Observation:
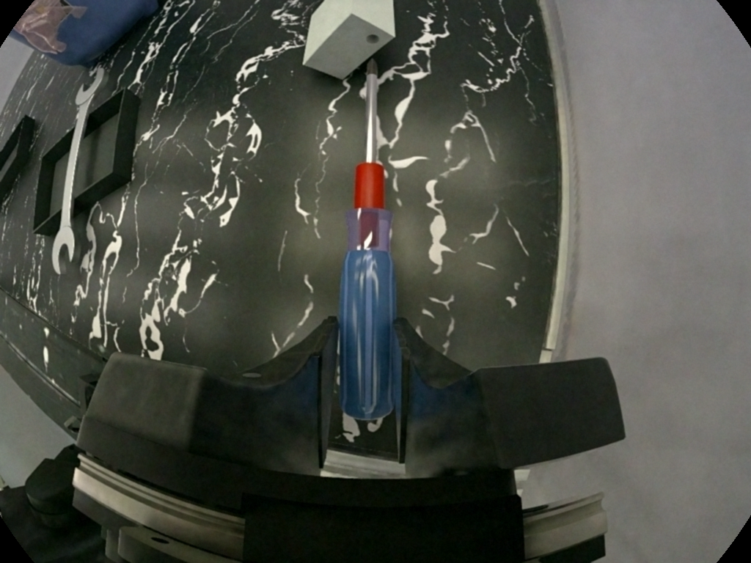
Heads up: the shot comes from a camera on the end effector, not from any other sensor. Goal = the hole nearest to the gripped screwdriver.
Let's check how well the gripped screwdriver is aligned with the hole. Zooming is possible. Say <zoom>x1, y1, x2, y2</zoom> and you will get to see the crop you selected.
<zoom>330, 10, 430, 110</zoom>
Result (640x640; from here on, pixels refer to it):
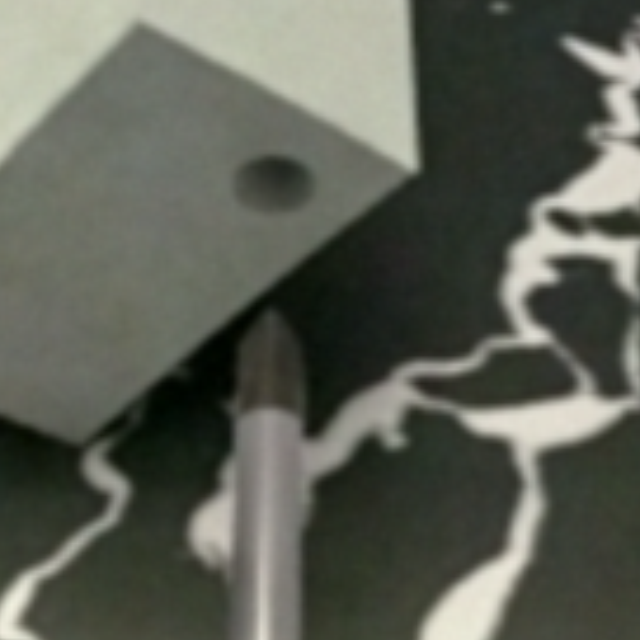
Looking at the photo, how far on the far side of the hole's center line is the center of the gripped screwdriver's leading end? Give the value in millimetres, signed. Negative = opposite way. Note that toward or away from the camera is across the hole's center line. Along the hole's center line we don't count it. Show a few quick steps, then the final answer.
Leading end at (271, 312), hole at (273, 185)
Gap along the axis ≈ 13.9 mm
Pushed straight in, it lands at (272, 221)
Its miss has a component of 36.1 px to the far side
Scale that way ≈ 6.82 px/mm
Offset = 36.1 / 6.82 = 5.3 mm
=> 5.3
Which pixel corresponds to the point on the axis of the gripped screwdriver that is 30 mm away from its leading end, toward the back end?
(266, 541)
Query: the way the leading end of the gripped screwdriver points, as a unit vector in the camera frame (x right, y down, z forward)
[0.01, -1.00, 0.05]
